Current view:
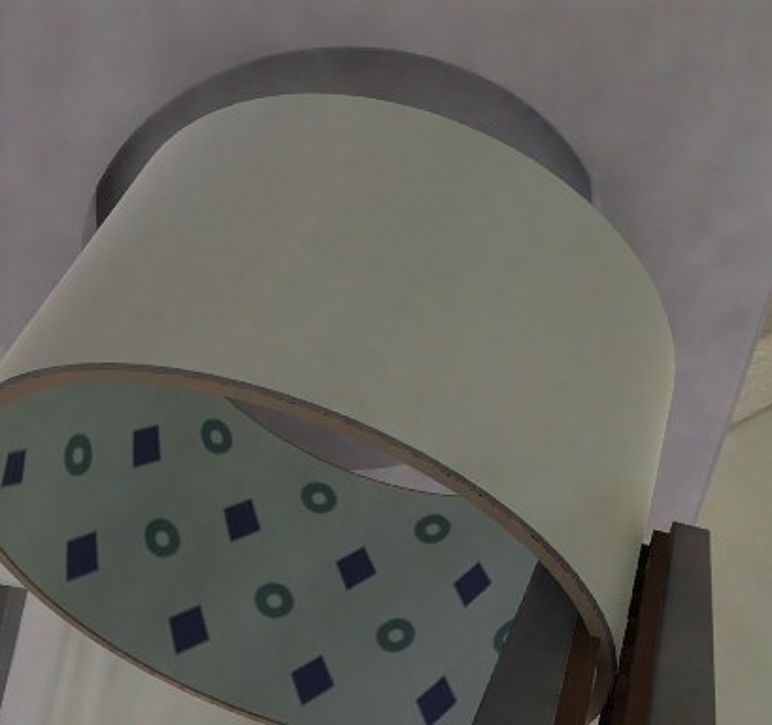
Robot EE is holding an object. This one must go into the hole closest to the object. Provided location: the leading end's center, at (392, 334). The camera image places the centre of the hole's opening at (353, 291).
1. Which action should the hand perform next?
Swing the object's rear end 21° to the right and 8° toward the viewer, pivoting on its leading end. Shift the object 6 mm to the left and 11 mm away from the viewer. Then guide it straight in.
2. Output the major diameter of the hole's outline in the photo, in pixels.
529 px
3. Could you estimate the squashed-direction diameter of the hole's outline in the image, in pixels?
422 px
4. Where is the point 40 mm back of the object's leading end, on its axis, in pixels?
(289, 571)
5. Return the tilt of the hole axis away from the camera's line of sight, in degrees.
38°
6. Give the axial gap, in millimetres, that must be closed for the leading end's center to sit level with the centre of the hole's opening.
25 mm
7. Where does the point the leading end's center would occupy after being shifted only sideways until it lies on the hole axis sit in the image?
(358, 393)
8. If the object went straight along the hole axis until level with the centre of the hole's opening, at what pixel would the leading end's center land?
(384, 234)
